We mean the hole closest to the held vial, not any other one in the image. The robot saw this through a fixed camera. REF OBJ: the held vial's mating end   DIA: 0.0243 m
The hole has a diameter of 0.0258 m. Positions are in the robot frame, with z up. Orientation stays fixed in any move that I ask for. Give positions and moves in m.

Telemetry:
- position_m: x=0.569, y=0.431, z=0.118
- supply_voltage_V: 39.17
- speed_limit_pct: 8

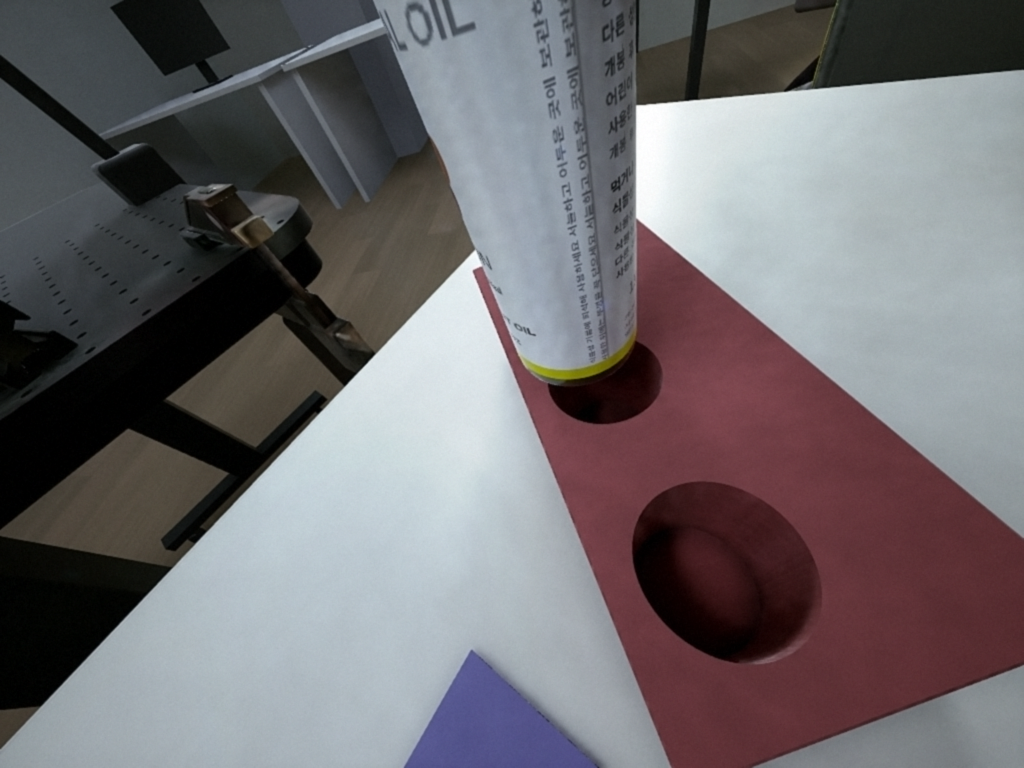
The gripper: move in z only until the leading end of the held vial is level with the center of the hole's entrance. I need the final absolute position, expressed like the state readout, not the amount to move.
x=0.569, y=0.431, z=0.106
